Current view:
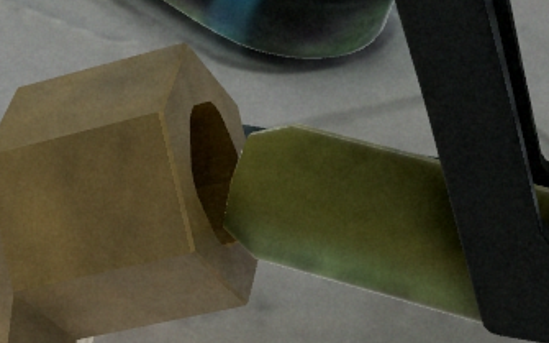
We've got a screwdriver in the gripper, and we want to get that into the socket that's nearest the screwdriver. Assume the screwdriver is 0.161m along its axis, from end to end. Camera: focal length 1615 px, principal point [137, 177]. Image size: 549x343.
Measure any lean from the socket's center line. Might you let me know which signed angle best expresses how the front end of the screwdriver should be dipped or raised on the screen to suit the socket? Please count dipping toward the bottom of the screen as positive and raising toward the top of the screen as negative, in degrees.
+28.8°

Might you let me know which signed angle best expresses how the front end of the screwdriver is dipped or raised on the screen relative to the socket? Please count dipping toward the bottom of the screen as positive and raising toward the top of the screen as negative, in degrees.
-28.8°

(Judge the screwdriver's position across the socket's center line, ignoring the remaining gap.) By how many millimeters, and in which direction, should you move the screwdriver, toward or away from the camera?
3.5 mm away from the camera

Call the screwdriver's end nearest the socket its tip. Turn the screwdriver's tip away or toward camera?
away

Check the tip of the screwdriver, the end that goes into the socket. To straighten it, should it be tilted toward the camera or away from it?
Away from it

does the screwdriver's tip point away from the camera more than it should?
no

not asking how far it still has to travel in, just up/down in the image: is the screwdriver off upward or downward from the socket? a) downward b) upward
a
